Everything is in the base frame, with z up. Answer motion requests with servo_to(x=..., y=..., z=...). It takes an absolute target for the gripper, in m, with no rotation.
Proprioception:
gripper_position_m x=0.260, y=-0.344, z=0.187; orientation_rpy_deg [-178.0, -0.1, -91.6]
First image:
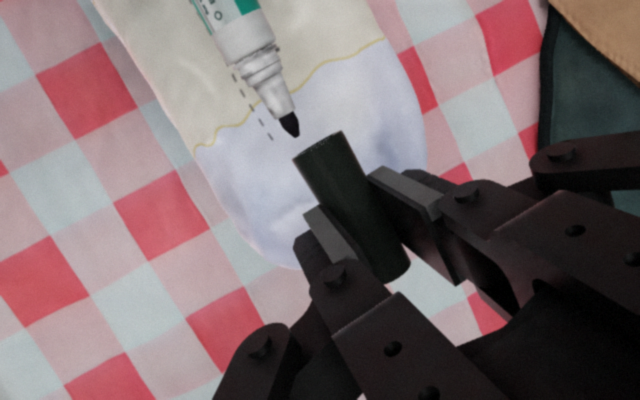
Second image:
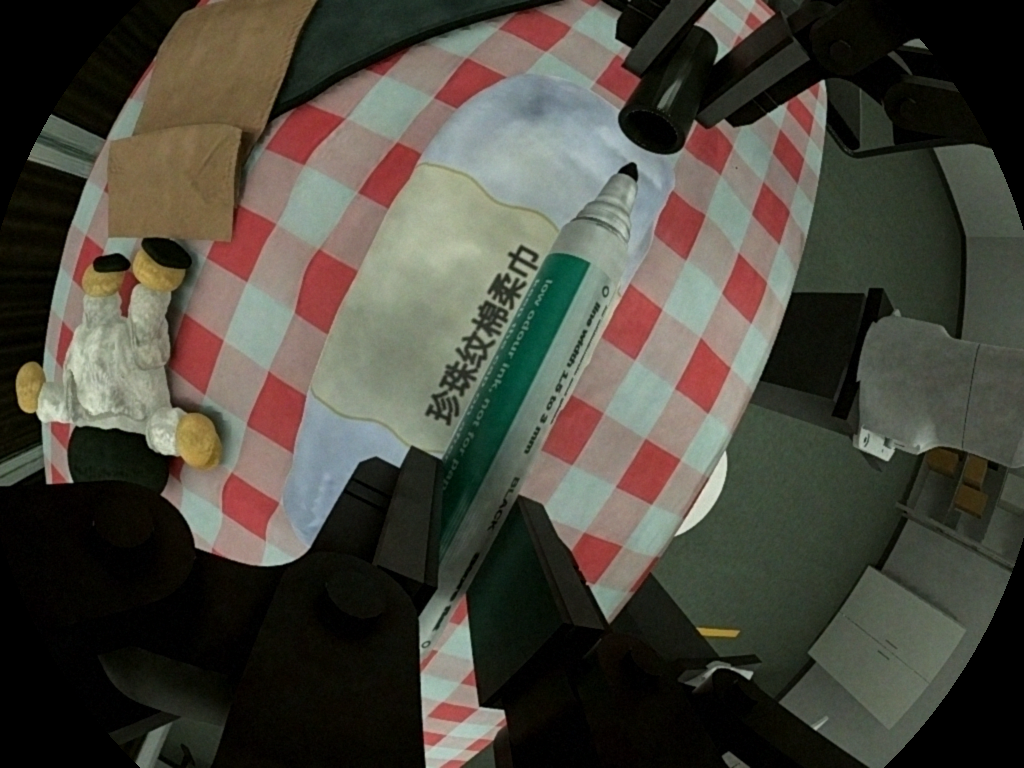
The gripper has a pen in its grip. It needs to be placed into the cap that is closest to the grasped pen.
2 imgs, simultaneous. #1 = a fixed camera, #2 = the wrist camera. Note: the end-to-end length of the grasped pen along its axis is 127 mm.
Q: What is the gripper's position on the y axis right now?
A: -0.344 m
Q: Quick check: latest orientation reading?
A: [-178.0, -0.1, -91.6]
